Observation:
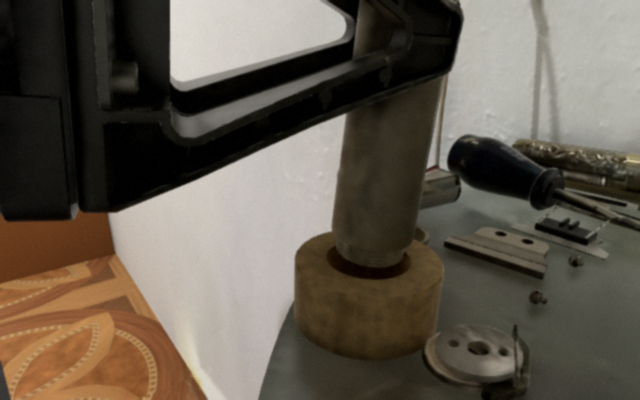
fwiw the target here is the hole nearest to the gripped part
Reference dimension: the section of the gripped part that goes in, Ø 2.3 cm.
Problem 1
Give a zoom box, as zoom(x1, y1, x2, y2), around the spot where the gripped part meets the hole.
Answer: zoom(220, 60, 460, 300)
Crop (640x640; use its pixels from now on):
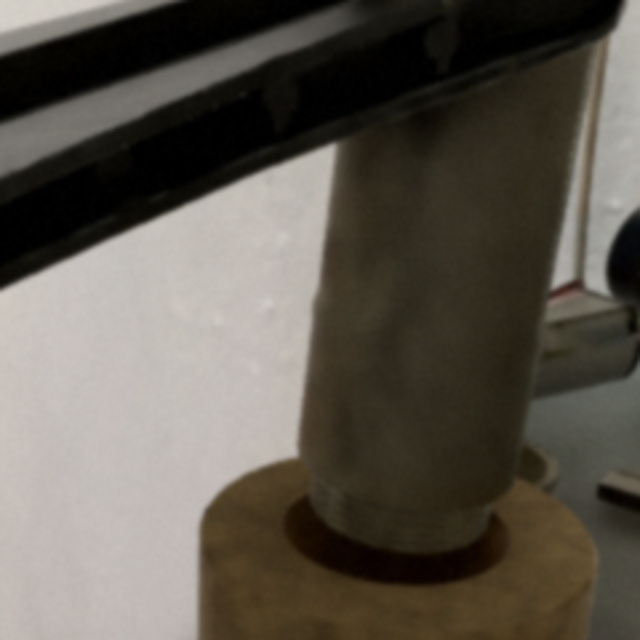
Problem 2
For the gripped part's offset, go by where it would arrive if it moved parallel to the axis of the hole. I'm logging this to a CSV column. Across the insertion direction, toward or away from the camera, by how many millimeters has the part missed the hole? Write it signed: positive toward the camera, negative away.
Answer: -1.9
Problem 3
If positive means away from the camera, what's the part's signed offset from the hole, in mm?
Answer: +1.9 mm
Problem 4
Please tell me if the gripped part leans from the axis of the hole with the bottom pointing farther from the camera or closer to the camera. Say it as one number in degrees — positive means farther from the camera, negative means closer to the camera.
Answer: 1
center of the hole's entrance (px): [396, 528]
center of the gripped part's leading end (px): [397, 509]
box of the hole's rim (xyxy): [283, 479, 509, 585]
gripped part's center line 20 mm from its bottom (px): [425, 334]
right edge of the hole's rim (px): [510, 538]
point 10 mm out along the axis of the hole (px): [402, 441]
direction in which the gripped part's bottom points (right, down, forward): [-0.10, 0.92, 0.38]
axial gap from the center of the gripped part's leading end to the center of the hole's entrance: 1.3 mm
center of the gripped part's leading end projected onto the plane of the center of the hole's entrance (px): [396, 519]
